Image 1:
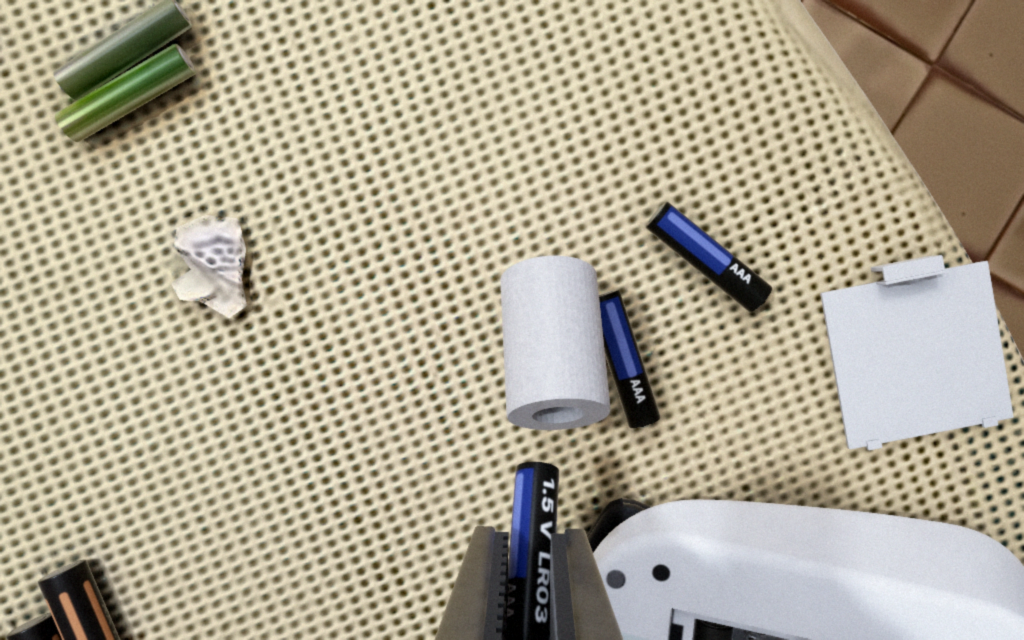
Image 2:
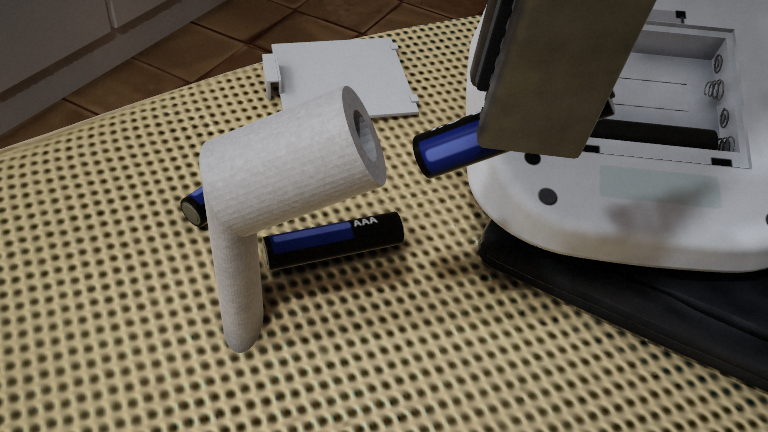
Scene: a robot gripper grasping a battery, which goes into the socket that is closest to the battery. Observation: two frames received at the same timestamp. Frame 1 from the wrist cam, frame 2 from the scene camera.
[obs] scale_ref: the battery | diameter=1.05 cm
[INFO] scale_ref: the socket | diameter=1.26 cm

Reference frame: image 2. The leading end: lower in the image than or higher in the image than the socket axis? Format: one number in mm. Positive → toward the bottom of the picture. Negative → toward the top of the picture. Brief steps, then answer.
Leading end at (421, 157), socket at (365, 135)
Gap along the axis ≈ 10.4 mm
Pushed straight in, it lands at (379, 173)
Its miss has a component of 40.5 px toward the bottom of the picture
Scale that way ≈ 4.33 px/mm
Offset = 40.5 / 4.33 = 9.4 mm
So: +9.4

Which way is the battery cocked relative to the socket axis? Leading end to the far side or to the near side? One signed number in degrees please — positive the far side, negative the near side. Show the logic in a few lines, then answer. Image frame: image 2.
If it were straight, the battery would be seen about 80° from end-on
It's seen about 71° from end-on
Its back end leans 80 - 71 = 9° to the near side, so its leading end points to the far side
So: +9
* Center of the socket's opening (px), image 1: (558, 415)
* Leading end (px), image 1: (537, 467)
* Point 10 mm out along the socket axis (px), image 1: (561, 456)
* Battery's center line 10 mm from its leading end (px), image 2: (461, 143)
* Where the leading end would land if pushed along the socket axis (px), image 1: (535, 425)

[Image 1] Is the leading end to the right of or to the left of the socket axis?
Left

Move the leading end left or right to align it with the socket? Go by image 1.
Right

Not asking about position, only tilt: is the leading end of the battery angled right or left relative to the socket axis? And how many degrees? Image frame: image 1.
7° right
